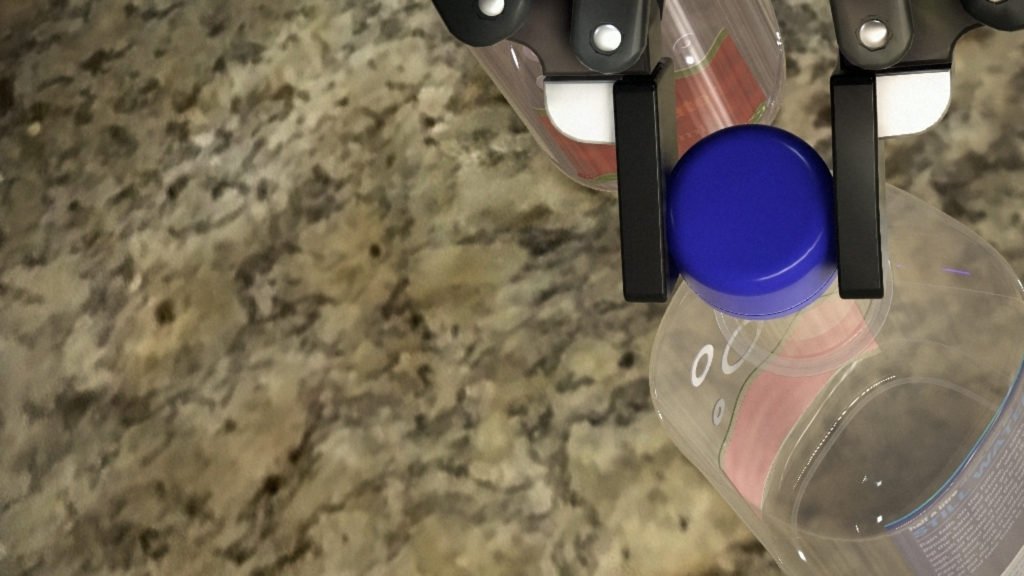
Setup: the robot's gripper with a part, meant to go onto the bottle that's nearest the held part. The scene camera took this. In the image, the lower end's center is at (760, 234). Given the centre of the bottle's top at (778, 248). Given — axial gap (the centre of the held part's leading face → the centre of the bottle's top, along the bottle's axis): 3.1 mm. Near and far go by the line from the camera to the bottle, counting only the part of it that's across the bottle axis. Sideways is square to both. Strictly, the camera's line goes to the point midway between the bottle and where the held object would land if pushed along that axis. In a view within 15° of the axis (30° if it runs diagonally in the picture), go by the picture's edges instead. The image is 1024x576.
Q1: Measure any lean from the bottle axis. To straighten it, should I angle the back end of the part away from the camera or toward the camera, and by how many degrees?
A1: Away from the camera, 8 degrees
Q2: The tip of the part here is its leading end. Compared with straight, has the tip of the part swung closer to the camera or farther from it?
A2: farther
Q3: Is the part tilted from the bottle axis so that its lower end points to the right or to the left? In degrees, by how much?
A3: Left, 1°
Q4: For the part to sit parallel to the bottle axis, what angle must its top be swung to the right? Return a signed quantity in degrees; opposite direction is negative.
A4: -1
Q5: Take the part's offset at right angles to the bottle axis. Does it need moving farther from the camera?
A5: No.
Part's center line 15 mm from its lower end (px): (750, 212)
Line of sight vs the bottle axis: 23°
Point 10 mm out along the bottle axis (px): (766, 228)
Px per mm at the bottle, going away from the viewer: 5.5
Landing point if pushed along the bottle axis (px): (764, 240)
